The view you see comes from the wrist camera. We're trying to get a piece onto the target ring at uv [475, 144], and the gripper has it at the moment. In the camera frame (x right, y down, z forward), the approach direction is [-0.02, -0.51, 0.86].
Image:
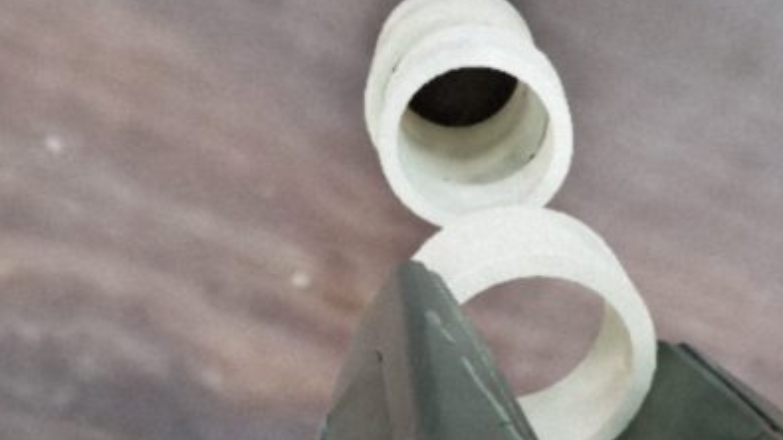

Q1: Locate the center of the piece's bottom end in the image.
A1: [509, 316]
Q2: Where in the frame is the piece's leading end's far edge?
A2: [515, 416]
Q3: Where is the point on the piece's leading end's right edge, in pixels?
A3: [626, 302]
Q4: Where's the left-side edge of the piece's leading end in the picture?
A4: [390, 331]
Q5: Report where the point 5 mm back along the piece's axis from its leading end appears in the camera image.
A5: [519, 343]
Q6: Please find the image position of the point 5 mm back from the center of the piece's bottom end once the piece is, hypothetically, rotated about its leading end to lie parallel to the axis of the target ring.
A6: [511, 345]
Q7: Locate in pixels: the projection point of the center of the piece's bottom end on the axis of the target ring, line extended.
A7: [479, 258]
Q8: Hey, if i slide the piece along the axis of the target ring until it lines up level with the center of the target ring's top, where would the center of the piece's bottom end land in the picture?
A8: [499, 193]
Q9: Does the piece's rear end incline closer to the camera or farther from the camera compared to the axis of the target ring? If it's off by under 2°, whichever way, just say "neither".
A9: neither
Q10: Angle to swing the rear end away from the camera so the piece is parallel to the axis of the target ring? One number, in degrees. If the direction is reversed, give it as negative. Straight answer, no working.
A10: 1
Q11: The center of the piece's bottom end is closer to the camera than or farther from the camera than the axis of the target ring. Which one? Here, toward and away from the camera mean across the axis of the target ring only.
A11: farther
